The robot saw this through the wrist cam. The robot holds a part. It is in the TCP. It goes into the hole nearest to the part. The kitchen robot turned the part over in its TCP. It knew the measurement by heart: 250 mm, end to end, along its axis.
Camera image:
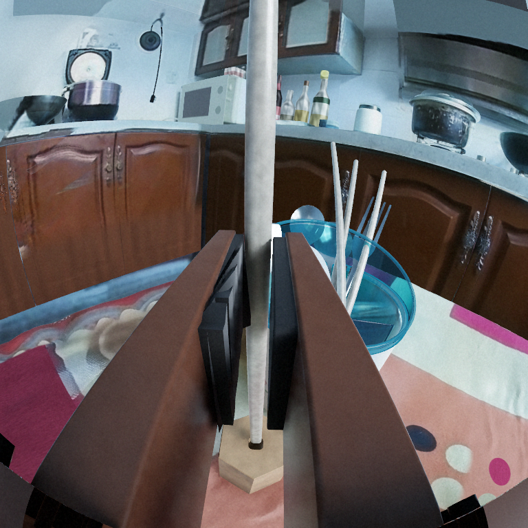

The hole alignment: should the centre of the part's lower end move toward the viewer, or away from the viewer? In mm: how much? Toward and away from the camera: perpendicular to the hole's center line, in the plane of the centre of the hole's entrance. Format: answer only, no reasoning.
0.7 mm toward
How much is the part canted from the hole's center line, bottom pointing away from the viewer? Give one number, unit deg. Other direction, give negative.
7
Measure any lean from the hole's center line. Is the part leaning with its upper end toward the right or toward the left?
Its upper end is leaning toward the left.
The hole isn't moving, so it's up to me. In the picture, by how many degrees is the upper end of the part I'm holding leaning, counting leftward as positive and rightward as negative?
4°
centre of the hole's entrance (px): [255, 443]
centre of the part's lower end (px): [256, 438]
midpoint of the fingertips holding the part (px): [259, 280]
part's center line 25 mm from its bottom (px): [256, 424]
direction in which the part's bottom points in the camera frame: [-0.03, 0.85, 0.52]
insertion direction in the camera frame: [-0.11, 0.90, 0.43]
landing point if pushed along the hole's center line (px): [255, 442]
